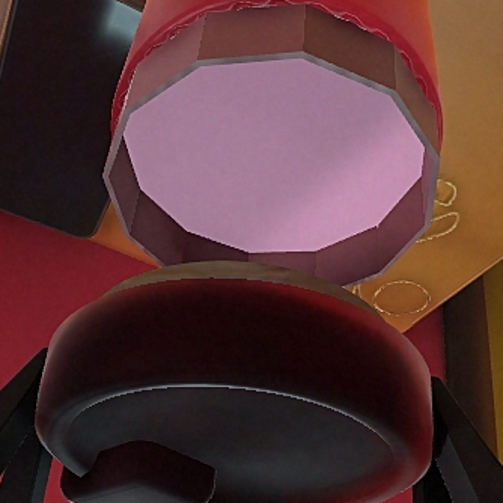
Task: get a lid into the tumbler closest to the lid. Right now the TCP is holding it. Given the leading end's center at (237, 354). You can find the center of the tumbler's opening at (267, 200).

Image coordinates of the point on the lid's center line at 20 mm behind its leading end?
(229, 434)

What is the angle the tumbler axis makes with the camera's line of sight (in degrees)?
44

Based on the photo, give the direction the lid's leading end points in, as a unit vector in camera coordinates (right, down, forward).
[0.11, -0.88, 0.47]

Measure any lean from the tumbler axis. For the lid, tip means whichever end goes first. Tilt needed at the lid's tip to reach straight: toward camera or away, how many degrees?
Away, 4°

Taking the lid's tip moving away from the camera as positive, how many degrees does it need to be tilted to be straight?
4°

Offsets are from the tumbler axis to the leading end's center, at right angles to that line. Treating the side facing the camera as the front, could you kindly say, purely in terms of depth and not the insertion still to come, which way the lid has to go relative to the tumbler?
Toward the front

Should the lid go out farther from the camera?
No

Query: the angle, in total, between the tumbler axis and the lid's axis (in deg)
4
